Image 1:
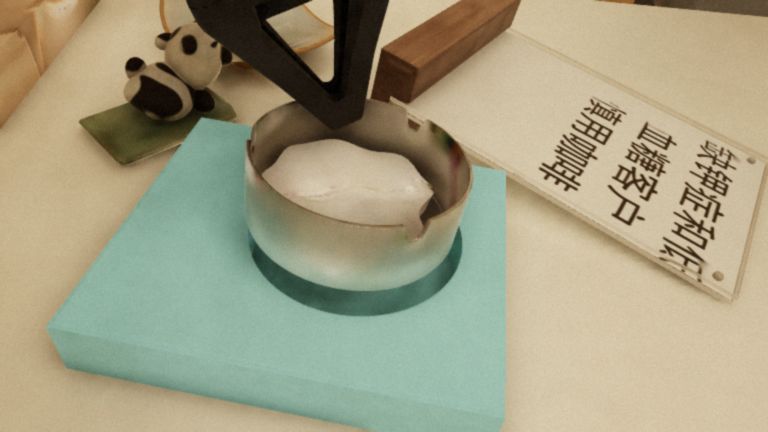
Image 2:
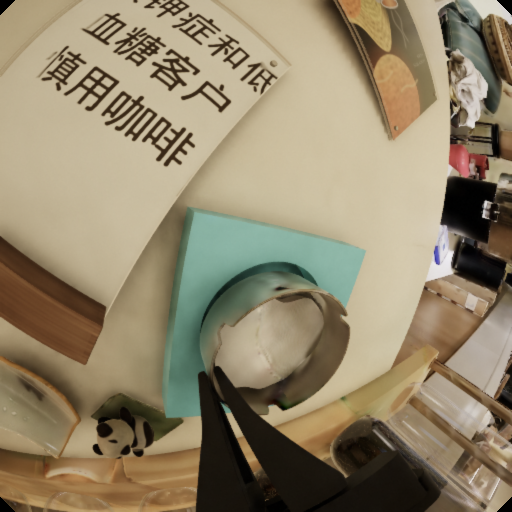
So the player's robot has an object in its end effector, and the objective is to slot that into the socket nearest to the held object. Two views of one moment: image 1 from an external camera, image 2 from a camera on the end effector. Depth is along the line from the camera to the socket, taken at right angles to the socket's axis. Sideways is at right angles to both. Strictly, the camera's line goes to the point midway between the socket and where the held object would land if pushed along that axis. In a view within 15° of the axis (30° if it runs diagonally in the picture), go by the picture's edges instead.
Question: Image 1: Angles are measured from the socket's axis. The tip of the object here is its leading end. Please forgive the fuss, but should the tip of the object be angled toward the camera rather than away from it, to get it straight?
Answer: No
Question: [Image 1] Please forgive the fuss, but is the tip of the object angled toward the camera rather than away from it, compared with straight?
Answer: Yes
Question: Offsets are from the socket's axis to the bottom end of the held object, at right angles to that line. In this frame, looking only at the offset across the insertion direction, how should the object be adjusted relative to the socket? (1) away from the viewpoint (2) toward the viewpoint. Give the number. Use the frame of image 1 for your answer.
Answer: 2
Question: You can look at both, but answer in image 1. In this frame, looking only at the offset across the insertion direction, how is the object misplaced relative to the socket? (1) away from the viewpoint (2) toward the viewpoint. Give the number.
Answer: 1
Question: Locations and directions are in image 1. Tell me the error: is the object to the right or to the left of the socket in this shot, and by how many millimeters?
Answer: To the left, 3 millimeters
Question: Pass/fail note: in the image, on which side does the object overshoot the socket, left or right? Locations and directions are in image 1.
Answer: Left
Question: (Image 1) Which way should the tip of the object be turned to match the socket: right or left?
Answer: Right
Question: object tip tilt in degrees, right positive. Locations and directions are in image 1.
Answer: -4
